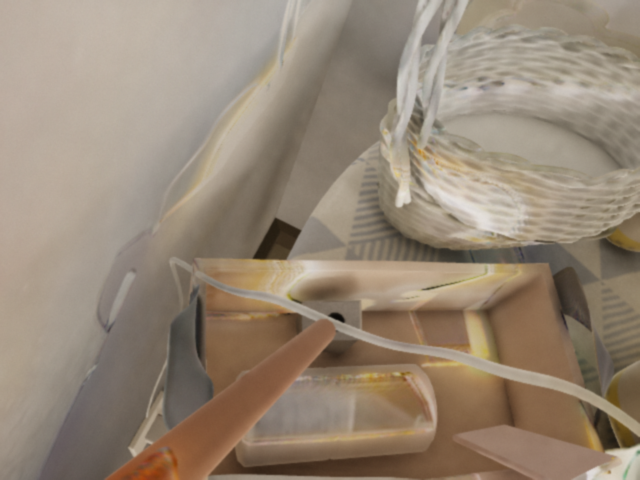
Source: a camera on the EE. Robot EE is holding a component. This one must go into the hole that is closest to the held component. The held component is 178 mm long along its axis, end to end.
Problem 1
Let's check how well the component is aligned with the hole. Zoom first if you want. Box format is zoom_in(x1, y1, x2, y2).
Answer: zoom_in(270, 280, 370, 380)
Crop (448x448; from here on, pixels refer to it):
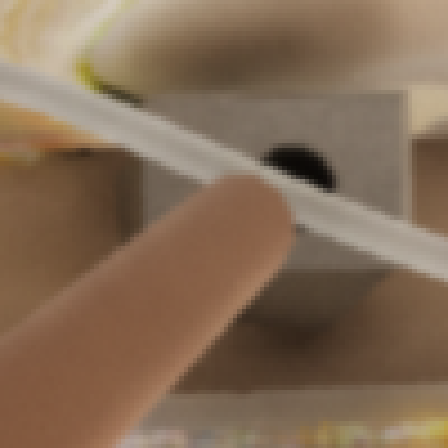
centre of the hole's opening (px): [291, 188]
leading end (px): [240, 227]
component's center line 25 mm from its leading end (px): [181, 281]
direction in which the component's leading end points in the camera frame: [0.18, 0.00, 0.98]

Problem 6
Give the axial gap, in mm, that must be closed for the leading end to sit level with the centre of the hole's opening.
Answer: Hard to tell from nearly end-on: roughly 83 to 114 mm. A look from the side would help.
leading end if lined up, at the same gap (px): [188, 261]
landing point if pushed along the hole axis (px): [328, 164]

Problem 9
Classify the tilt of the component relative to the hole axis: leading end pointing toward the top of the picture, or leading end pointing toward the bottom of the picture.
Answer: up

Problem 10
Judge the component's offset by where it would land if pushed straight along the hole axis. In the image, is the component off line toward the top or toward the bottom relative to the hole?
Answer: Toward the top
